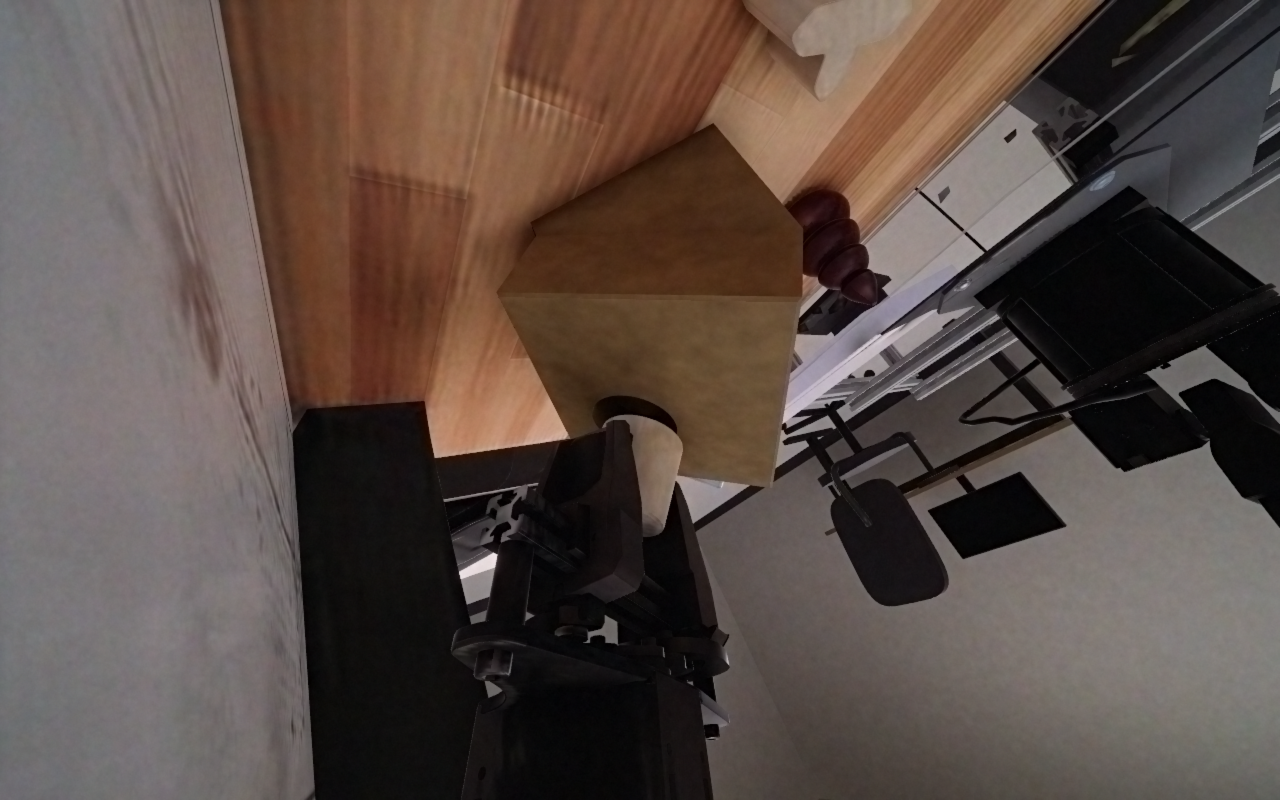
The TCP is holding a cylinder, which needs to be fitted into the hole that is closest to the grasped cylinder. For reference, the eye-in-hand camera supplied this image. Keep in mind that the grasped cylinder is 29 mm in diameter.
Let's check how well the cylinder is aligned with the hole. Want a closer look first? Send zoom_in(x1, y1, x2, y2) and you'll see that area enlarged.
zoom_in(550, 350, 720, 520)
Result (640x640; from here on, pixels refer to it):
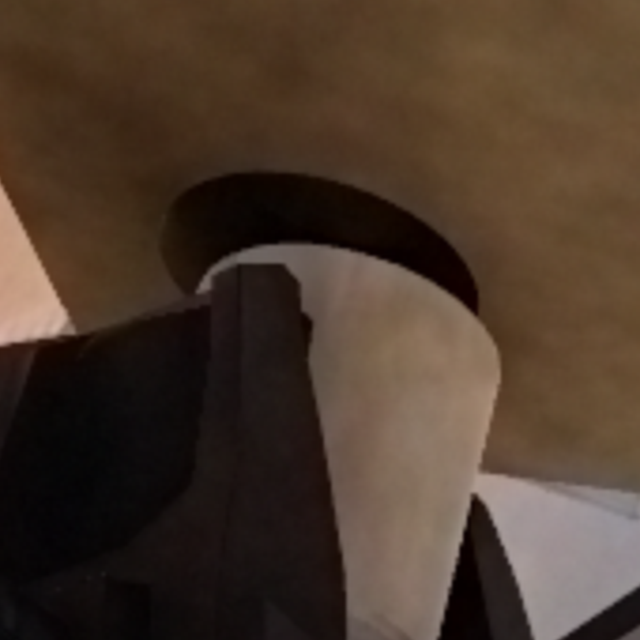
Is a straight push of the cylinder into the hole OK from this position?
Not yet. Shift the cylinder 0.4 cm left and 0.2 cm to the near side. Then guide it straight in.
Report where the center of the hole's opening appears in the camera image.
(316, 277)
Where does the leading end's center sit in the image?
(349, 331)
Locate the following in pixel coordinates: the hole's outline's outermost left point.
(158, 231)
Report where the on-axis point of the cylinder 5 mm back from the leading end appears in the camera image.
(334, 377)
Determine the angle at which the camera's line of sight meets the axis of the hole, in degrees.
57
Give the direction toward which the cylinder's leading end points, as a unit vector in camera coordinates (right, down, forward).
[0.26, -0.78, 0.57]
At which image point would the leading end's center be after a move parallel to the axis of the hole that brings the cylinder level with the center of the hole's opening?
(357, 300)
